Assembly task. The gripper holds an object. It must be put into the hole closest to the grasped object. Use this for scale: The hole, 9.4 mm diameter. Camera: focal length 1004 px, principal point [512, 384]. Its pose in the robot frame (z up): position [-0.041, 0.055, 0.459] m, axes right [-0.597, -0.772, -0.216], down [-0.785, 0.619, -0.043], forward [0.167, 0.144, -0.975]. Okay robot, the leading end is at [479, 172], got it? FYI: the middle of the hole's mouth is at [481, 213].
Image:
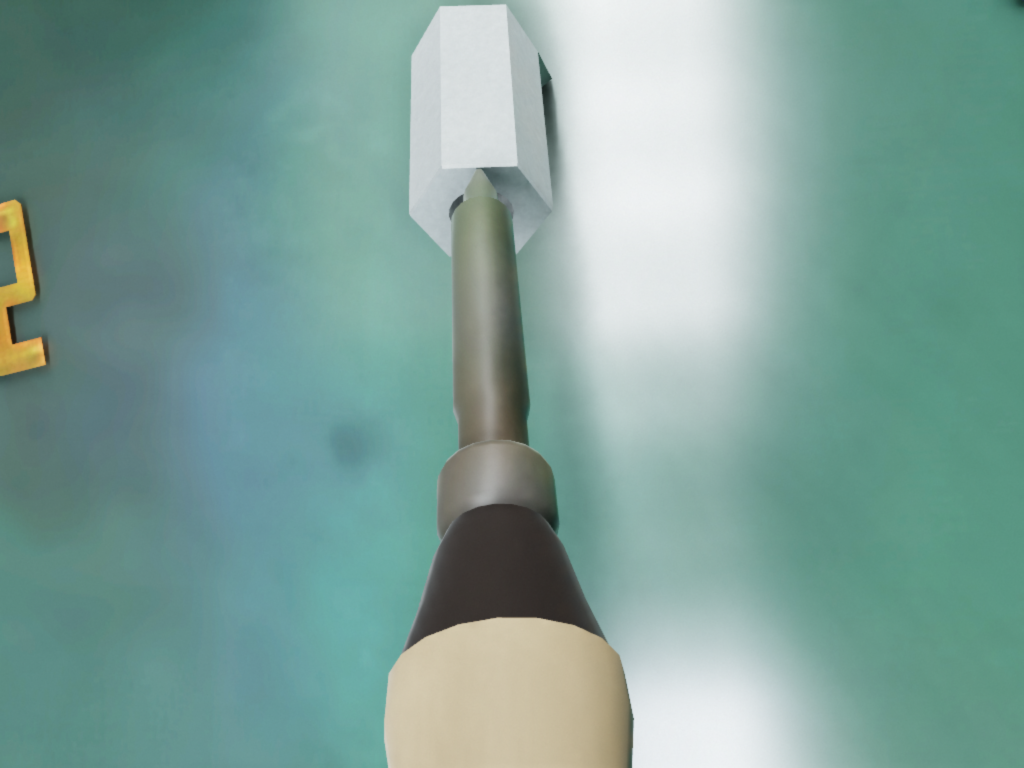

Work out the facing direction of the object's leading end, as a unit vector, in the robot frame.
[0.70, -0.28, -0.66]
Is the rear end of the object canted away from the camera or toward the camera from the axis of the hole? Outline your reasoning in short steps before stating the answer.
Leading end at [479, 172]
50 mm back along its center line: [493, 435]
If it were straight, that would be at [491, 489]
The difference has a component of 45.7 px toward the camera
At about 4.79 px/mm, that's 45.7 / 4.79 = 9.5 mm
Its rear end leans asin(9.5 / 50) = 11° that way, so its leading end points away from the camera
Answer: Toward
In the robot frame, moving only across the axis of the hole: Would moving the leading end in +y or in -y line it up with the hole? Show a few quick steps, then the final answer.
Move right ≈ 0.1 mm, along [-0.56, -0.79, -0.24]
Move away from the camera ≈ 8.9 mm, along [-0.32, 0.47, -0.82]
y: 0.1 × -0.79 + 8.9 × 0.47 = 4.1 mm
Answer: +y
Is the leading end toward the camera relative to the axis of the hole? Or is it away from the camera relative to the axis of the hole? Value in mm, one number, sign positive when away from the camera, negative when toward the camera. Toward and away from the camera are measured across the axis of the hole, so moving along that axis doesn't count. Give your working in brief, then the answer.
Leading end at [479, 172], hole at [481, 213]
Gap along the axis ≈ 0.9 mm
Pushed straight in, it lands at [478, 167]
Its miss has a component of 45.8 px toward the camera
Scale that way ≈ 5.13 px/mm
Offset = 45.8 / 5.13 = 8.9 mm
Answer: -8.9
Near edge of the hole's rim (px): [480, 189]
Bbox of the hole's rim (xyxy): [449, 190, 513, 236]
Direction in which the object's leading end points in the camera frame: [-0.05, -0.69, 0.72]
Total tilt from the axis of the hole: 11°
